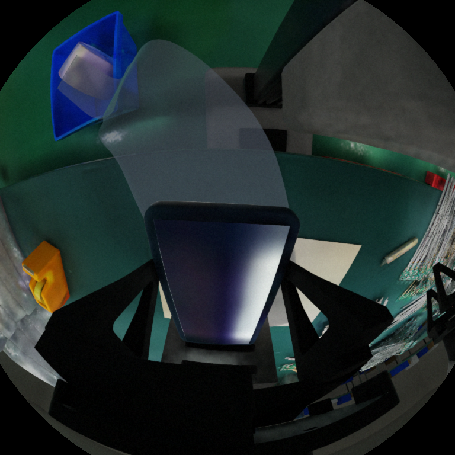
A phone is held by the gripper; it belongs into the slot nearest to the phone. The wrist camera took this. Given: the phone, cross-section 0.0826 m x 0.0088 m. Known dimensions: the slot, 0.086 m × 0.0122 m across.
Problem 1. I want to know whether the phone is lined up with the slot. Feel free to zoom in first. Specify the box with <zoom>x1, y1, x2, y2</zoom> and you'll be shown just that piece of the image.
<zoom>90, 170, 320, 400</zoom>
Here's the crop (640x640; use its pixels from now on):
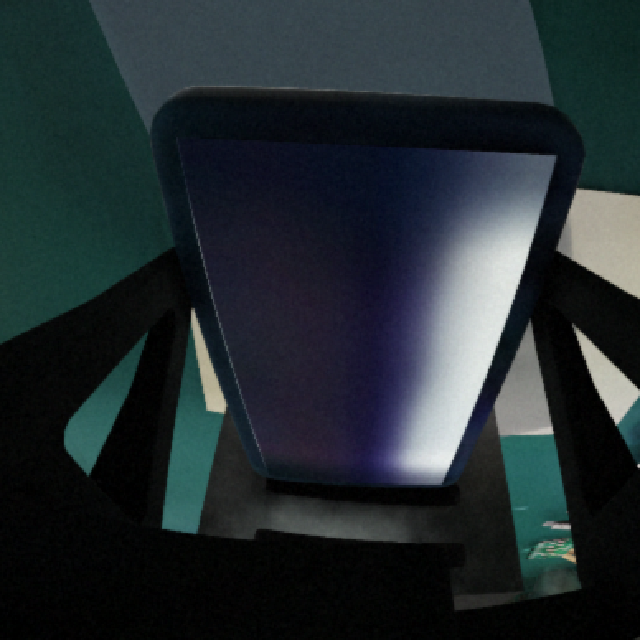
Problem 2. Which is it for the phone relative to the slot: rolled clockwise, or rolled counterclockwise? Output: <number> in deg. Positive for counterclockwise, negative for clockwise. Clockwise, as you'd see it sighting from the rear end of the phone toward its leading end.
0
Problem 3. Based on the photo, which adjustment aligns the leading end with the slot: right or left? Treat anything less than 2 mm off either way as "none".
Right
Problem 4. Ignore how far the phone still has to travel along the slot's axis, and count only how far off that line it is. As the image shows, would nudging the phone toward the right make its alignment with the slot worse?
No
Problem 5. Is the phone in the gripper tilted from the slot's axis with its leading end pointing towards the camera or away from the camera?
Away
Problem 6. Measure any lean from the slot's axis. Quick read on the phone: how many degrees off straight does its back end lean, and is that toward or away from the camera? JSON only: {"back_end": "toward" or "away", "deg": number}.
{"back_end": "toward", "deg": 6}
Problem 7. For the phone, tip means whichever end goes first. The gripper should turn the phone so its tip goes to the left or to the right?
So the tip goes to the left.
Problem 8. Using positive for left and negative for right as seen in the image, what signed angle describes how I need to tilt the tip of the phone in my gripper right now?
6°
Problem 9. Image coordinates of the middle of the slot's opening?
(363, 490)
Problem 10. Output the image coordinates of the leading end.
(355, 478)
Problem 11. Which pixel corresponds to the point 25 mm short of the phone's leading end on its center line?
(356, 455)
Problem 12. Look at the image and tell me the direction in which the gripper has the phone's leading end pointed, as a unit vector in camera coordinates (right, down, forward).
[-0.05, 0.84, 0.55]
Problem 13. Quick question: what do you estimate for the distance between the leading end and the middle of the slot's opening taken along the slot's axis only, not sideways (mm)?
12
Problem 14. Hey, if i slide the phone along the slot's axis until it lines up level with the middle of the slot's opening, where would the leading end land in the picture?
(351, 489)
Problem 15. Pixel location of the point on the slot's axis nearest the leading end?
(367, 479)
